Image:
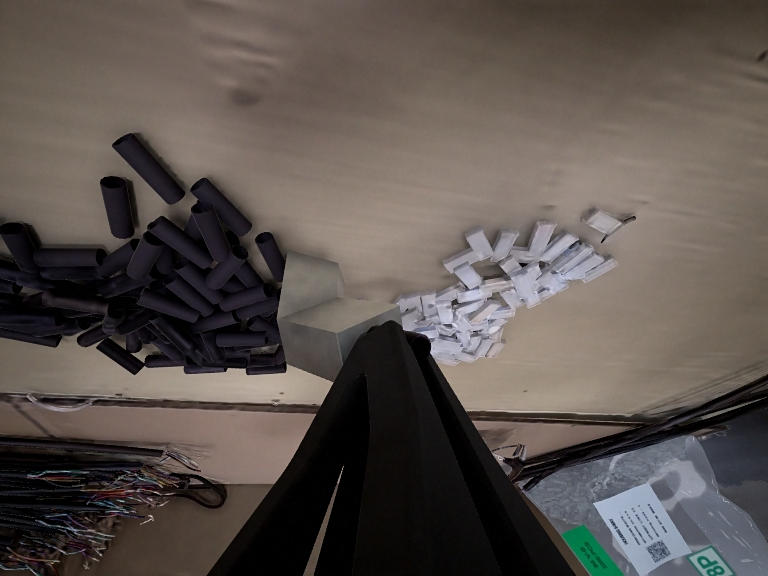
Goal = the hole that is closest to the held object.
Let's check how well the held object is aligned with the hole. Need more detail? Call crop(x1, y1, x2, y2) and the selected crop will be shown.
crop(320, 250, 460, 390)
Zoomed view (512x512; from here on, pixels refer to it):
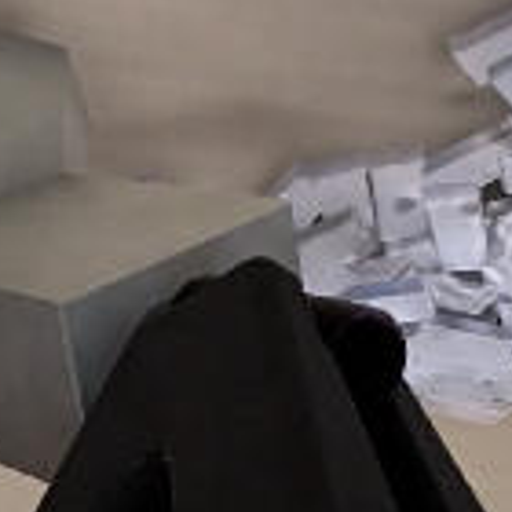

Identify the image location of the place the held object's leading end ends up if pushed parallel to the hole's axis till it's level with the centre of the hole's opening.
[180, 311]

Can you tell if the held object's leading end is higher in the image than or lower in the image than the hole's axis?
higher

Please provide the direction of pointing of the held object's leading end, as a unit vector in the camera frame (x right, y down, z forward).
[-0.53, -0.01, 0.85]

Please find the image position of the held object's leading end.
[204, 316]

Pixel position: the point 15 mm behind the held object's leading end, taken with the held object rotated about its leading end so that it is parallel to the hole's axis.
[357, 349]

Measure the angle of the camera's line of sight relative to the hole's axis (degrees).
44

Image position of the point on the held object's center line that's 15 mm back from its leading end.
[319, 345]

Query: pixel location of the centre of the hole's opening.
[170, 353]

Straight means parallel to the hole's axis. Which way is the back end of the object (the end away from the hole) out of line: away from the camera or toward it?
Toward it

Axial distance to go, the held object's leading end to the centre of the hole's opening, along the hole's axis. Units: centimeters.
0.3 cm
